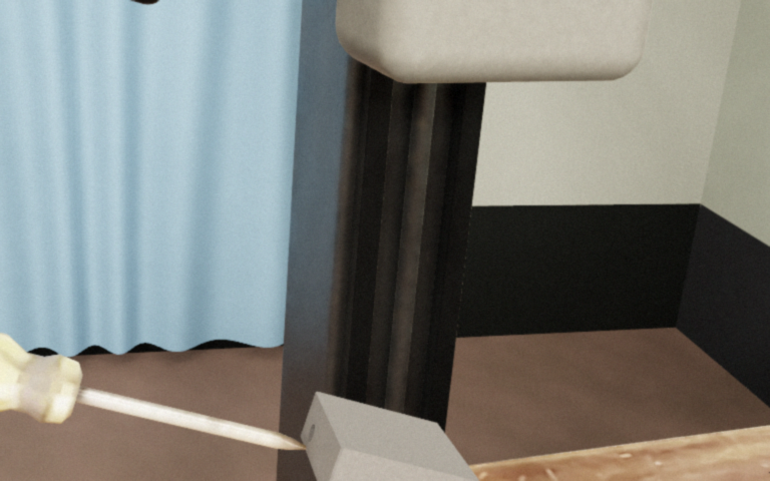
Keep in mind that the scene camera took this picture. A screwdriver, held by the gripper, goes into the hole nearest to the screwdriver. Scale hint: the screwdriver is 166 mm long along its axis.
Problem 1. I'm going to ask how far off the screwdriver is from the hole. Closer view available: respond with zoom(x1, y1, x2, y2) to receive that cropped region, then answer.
zoom(230, 371, 340, 481)
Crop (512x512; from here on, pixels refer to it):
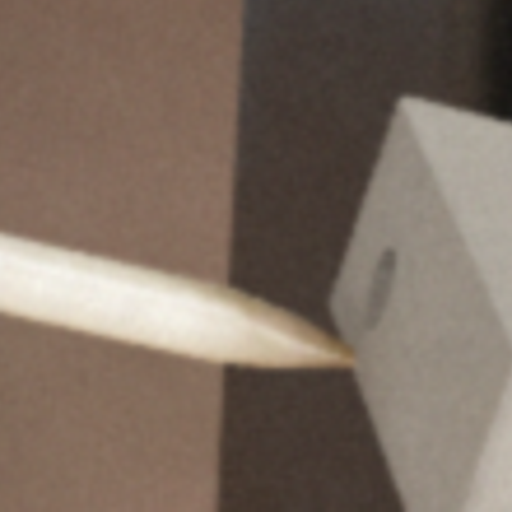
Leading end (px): [353, 355]
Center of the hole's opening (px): [380, 288]
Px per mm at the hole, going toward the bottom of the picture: 15.4
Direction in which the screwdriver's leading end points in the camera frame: [0.93, 0.27, 0.26]
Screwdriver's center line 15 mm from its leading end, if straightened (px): [135, 302]
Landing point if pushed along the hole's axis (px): [365, 358]
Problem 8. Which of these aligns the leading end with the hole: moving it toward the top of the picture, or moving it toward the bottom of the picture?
Up
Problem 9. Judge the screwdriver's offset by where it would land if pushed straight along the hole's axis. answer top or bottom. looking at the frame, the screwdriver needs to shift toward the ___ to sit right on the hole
top
